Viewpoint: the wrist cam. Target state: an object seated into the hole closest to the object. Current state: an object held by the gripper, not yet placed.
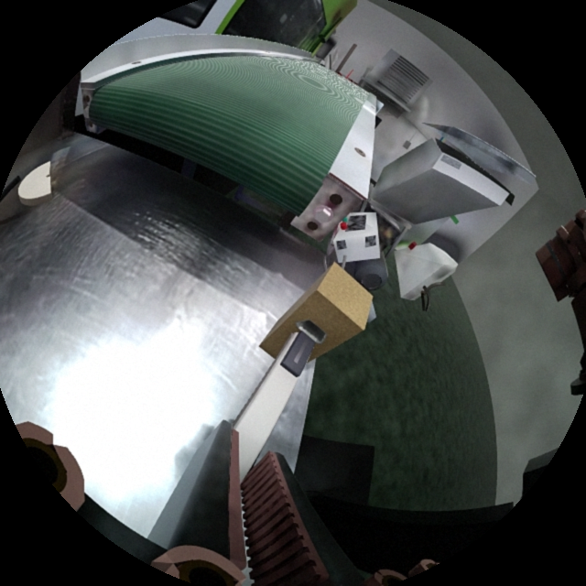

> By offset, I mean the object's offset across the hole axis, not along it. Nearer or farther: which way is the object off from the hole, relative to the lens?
Farther

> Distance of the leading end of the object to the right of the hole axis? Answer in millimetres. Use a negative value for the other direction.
-1.7

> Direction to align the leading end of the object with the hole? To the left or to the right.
Right

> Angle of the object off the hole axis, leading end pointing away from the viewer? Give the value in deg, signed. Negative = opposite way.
7

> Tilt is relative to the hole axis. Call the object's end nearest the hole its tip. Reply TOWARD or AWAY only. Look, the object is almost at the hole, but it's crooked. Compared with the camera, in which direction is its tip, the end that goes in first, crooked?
AWAY
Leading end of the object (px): (304, 338)
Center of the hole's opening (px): (312, 331)
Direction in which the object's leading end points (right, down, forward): [0.37, -0.46, 0.80]
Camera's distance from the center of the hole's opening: 12.9 cm
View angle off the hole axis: 50°
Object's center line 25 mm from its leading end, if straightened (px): (286, 370)
